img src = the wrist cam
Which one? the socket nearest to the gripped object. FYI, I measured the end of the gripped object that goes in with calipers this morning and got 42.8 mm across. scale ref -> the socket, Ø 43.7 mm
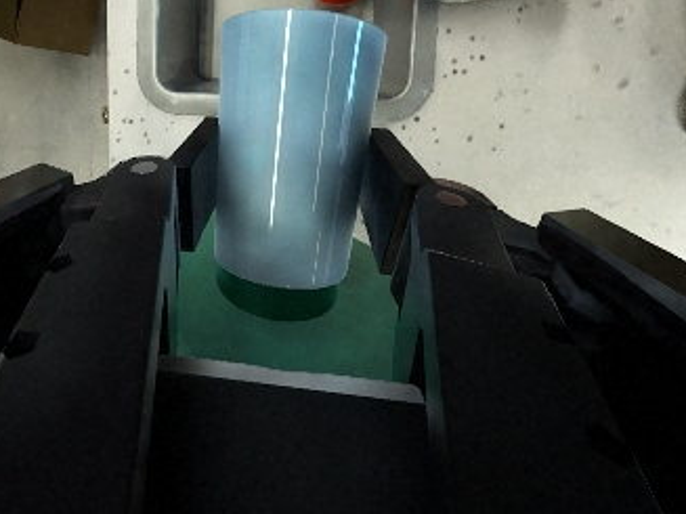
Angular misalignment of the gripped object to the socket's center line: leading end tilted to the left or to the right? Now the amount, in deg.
1° right

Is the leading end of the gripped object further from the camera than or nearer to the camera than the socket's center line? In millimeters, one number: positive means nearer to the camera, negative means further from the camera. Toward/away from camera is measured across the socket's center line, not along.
23.4

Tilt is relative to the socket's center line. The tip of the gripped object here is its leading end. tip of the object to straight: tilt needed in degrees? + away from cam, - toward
+9°

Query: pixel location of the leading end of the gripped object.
(279, 260)

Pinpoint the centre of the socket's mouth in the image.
(276, 279)

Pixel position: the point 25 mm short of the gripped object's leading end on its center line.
(287, 174)

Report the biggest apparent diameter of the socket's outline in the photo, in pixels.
123

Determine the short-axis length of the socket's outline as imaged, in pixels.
70

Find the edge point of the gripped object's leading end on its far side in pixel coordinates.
(281, 241)

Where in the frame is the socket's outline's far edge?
(279, 249)

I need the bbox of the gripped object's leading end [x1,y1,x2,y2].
[213, 239, 346, 291]

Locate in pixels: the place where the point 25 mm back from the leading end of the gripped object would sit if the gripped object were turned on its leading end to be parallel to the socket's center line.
(289, 177)

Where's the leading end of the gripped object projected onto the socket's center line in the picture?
(282, 226)

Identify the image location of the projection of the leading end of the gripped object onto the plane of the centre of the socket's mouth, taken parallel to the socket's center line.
(271, 323)
